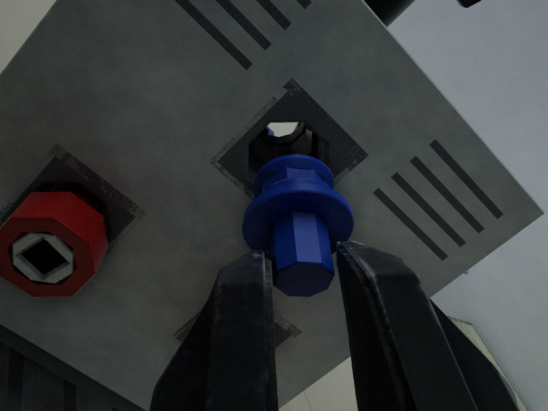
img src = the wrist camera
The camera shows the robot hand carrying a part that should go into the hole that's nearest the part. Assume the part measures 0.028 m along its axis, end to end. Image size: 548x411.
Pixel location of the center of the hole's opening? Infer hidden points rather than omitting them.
x=286, y=159

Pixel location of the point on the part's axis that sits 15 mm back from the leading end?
x=298, y=228

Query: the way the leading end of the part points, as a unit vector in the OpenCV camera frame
[-0.05, -0.72, 0.69]

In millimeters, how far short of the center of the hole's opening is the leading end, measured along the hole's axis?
10.7 mm

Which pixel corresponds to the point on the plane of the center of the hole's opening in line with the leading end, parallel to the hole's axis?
x=289, y=160

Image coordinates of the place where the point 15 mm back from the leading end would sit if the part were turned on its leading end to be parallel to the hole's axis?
x=298, y=210

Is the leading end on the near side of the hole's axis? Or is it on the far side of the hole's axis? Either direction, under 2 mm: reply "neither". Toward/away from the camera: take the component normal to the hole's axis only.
neither

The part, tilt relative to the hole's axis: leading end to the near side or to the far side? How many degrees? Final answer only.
near side, 19 degrees

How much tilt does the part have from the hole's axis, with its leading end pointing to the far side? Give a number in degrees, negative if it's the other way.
-19

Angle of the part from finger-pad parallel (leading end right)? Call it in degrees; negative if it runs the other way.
-1
